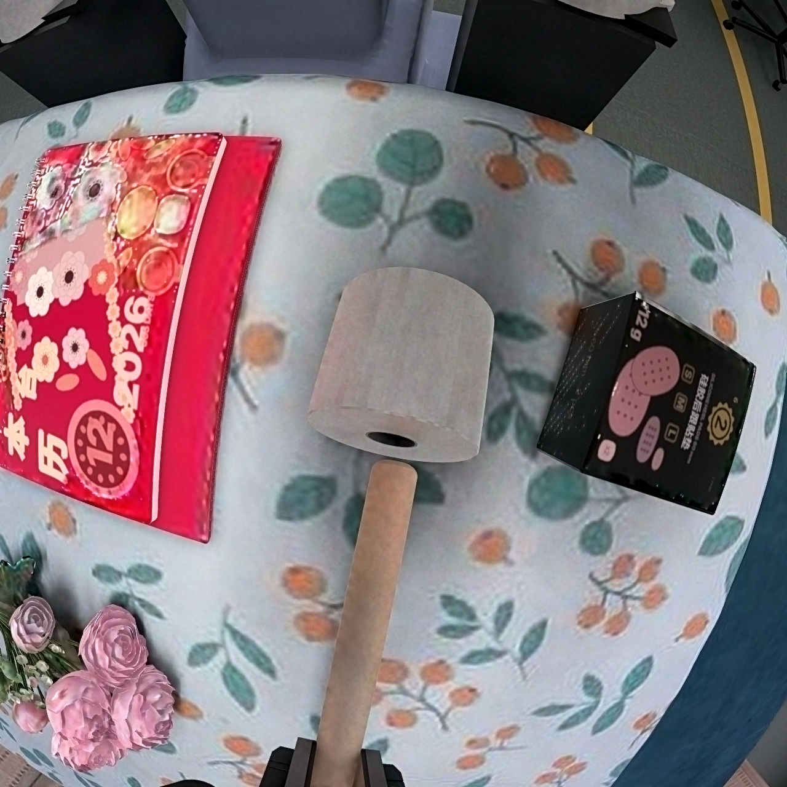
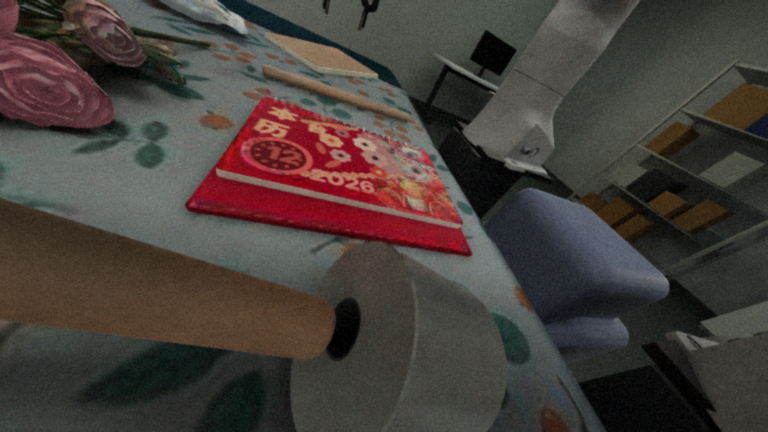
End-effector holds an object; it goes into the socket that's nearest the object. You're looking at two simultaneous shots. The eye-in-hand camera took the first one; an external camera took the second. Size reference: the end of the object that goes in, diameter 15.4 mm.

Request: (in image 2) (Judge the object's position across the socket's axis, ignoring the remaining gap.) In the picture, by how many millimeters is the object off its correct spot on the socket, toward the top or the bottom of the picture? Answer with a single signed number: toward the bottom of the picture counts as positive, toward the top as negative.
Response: +1.6 mm
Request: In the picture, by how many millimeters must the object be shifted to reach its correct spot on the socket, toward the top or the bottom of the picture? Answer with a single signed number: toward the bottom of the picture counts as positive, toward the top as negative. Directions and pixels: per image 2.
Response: -1.6 mm
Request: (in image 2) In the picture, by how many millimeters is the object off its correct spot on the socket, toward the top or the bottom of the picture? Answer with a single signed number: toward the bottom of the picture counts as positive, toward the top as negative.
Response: +1.6 mm
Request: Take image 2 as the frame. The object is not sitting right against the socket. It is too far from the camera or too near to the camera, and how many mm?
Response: Too near to the camera, by 3.9 mm.
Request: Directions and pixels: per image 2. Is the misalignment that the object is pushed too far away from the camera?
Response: No
